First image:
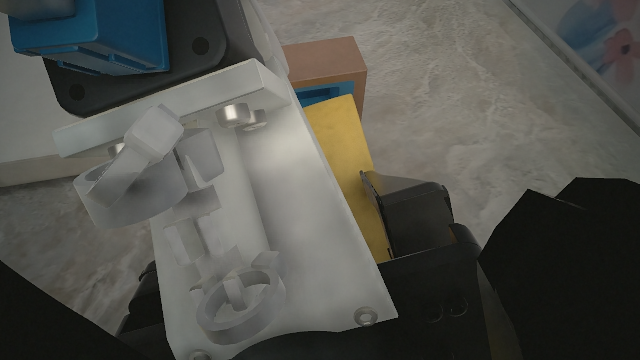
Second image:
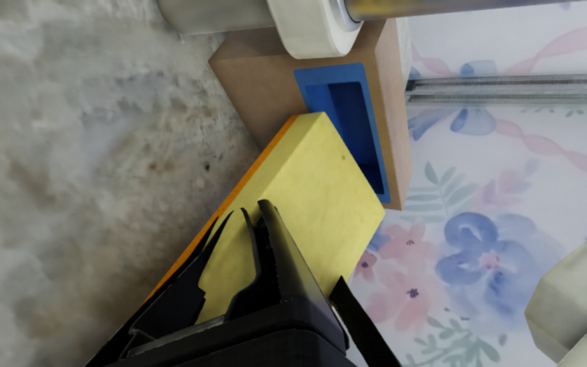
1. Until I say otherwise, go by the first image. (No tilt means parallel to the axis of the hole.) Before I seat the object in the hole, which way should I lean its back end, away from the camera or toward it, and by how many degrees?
Toward the camera, by 13 degrees.
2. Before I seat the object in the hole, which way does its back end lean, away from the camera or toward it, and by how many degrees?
Away from the camera, by 13 degrees.
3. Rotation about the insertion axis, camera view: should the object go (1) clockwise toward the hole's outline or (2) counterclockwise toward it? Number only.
1
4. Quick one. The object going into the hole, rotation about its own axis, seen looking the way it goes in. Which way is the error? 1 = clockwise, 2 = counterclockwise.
2
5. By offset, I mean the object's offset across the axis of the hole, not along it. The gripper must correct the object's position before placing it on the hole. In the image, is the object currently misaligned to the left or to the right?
To the right
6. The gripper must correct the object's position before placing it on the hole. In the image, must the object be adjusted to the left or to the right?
To the left
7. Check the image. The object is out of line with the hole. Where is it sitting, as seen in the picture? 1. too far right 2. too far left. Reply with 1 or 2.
1
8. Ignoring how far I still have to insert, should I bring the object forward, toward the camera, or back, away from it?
I should bring it forward.
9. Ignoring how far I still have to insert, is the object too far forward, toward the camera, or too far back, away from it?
It's too far back.
